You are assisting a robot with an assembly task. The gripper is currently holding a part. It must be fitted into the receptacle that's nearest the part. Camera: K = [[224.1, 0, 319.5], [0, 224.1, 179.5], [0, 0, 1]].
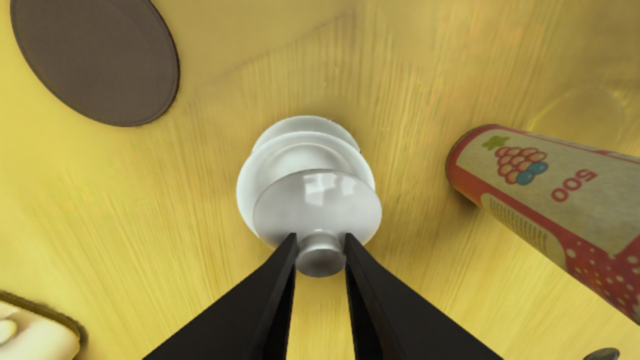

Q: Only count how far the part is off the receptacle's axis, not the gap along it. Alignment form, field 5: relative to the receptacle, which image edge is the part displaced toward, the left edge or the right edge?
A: Right edge

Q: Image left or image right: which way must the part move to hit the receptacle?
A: Image left

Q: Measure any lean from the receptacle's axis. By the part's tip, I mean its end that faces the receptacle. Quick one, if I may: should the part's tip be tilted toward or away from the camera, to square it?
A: Away

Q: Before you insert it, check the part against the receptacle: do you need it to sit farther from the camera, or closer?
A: Closer

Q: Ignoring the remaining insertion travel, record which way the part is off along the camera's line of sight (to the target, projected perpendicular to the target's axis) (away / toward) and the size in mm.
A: Away, 5.8 mm
